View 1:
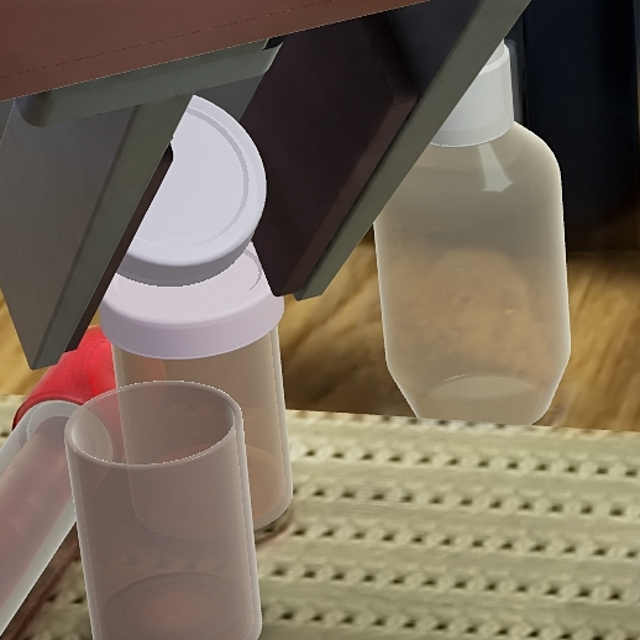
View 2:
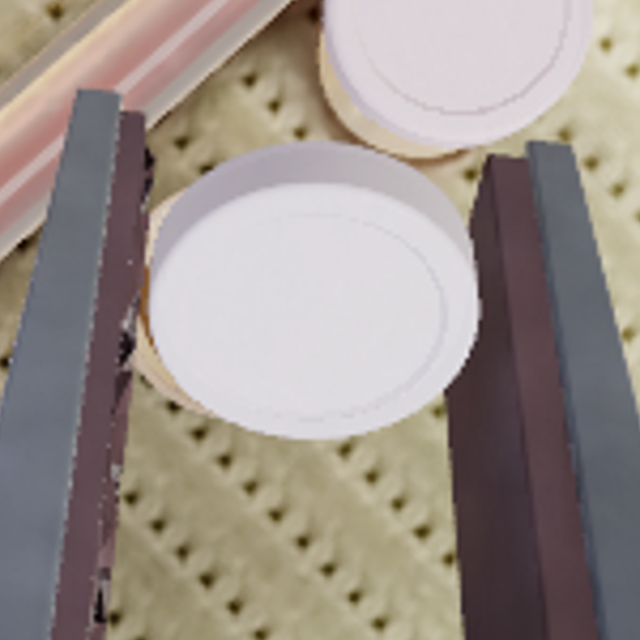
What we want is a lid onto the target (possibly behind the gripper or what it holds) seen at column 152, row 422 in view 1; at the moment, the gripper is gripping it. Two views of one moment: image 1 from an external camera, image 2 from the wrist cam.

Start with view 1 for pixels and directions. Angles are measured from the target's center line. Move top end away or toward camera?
away

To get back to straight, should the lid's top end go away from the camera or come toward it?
Away

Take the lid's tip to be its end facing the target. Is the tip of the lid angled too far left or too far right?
Too far left

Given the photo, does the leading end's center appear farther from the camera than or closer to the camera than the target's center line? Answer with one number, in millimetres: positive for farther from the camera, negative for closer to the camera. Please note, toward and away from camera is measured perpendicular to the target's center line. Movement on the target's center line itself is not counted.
3.5

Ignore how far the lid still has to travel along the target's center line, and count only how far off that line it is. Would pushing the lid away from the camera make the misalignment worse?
Yes
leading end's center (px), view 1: (159, 197)
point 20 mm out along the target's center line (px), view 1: (135, 273)
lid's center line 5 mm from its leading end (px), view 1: (167, 177)
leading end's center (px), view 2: (311, 272)
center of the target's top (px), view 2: (235, 297)
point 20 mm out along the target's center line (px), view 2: (241, 294)
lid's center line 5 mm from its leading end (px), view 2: (312, 316)
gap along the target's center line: 27.7 mm
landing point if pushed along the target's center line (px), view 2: (291, 281)
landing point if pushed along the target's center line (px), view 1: (182, 404)
